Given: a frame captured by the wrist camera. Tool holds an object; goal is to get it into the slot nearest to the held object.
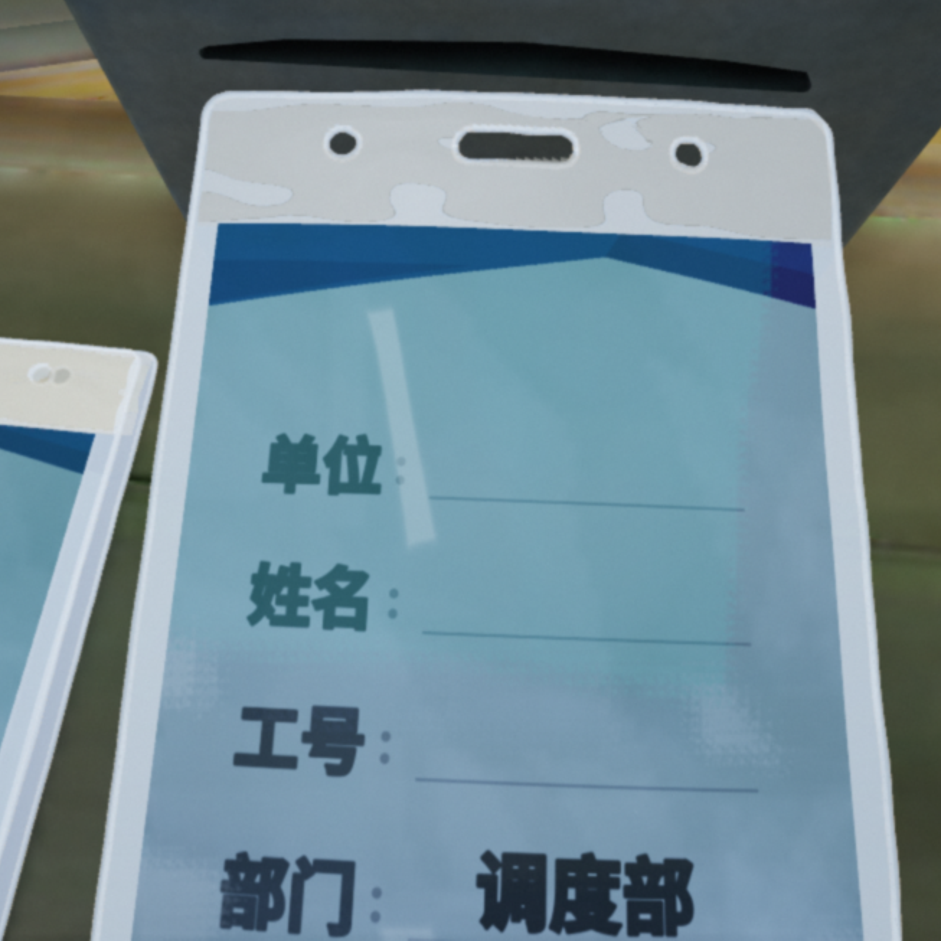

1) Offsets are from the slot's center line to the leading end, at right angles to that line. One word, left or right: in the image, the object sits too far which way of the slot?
right
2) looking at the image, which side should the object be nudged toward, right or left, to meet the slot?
left
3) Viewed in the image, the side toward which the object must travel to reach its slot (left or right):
Left
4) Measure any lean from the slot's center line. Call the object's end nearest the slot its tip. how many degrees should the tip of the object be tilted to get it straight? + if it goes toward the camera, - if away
-11°
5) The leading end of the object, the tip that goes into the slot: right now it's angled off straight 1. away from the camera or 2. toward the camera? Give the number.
2
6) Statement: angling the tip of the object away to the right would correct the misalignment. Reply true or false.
true
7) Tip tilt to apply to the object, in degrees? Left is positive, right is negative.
-2°
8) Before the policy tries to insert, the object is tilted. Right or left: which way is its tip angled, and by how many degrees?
Left, 2 degrees
